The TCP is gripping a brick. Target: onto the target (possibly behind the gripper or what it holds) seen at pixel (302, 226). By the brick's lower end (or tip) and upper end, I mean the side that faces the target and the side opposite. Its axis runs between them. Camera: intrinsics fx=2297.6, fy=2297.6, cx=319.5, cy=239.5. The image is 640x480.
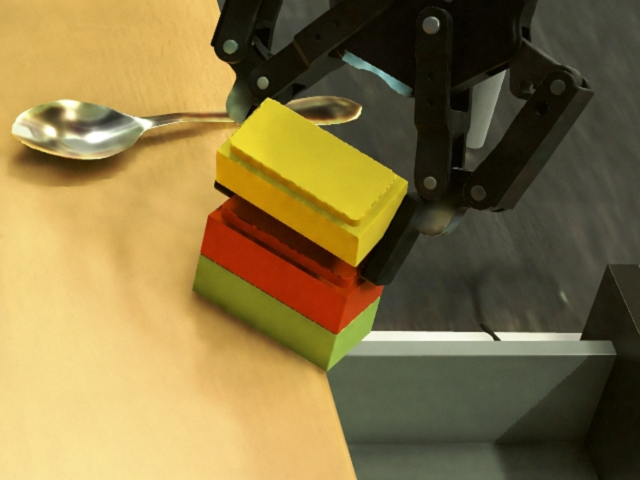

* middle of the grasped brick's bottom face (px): x=309, y=196
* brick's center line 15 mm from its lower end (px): x=311, y=172
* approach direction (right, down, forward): [-0.19, 0.75, 0.63]
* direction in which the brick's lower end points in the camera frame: [-0.05, 0.57, 0.82]
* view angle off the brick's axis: 35.7 degrees
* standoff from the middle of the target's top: 15 mm
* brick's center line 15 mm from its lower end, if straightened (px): x=317, y=165
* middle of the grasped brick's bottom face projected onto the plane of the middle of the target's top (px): x=302, y=226
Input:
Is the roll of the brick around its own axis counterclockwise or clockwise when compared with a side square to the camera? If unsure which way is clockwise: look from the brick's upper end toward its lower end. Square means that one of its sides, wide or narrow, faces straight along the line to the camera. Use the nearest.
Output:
clockwise
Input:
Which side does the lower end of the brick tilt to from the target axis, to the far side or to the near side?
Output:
far side
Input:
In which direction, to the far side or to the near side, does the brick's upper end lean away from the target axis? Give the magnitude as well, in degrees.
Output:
near side, 16.8 degrees
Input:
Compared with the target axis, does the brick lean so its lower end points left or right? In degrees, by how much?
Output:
right, 5.8 degrees
